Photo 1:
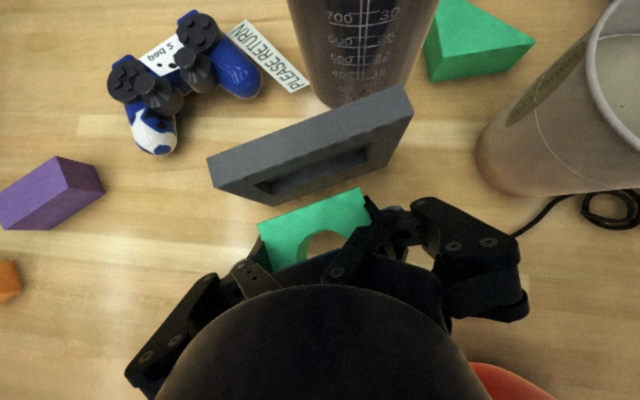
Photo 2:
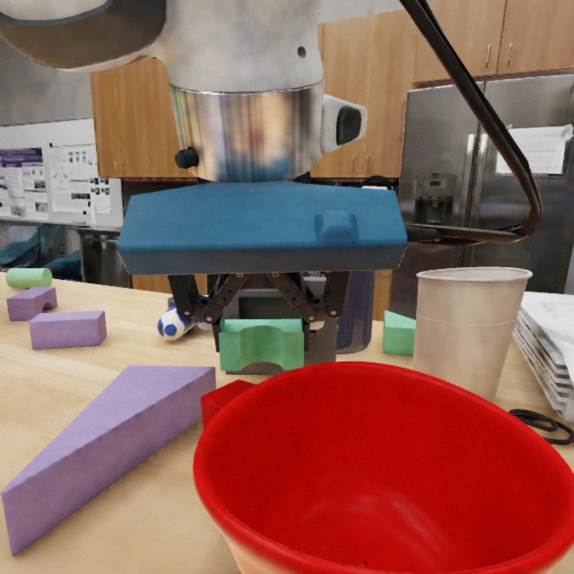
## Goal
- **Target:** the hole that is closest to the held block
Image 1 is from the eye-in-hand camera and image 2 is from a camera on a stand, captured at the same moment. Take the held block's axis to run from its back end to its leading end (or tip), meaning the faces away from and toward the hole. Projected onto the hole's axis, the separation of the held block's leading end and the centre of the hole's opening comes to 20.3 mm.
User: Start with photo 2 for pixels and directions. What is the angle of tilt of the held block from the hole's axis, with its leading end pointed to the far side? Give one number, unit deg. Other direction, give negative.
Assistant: -1

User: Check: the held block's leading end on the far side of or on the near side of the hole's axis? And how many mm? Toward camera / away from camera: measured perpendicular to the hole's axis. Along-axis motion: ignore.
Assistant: 16 mm to the far side

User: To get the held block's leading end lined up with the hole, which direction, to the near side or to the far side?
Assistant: Near side

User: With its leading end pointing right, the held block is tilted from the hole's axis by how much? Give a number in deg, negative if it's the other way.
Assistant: 0

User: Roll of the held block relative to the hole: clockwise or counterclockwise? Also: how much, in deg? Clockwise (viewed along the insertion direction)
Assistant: 1 deg counterclockwise
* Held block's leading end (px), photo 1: [311, 207]
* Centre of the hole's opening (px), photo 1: [315, 171]
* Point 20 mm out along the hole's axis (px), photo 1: [325, 199]
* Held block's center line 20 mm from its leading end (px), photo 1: [320, 233]
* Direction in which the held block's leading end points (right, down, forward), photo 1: [-0.33, -0.93, 0.15]
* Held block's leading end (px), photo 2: [264, 337]
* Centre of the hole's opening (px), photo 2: [277, 316]
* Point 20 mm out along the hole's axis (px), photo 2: [277, 322]
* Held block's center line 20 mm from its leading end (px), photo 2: [262, 344]
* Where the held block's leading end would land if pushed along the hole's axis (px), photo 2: [265, 330]
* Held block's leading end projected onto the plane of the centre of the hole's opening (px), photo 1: [302, 182]

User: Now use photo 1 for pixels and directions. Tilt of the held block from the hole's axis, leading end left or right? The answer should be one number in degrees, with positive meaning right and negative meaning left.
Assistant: 0
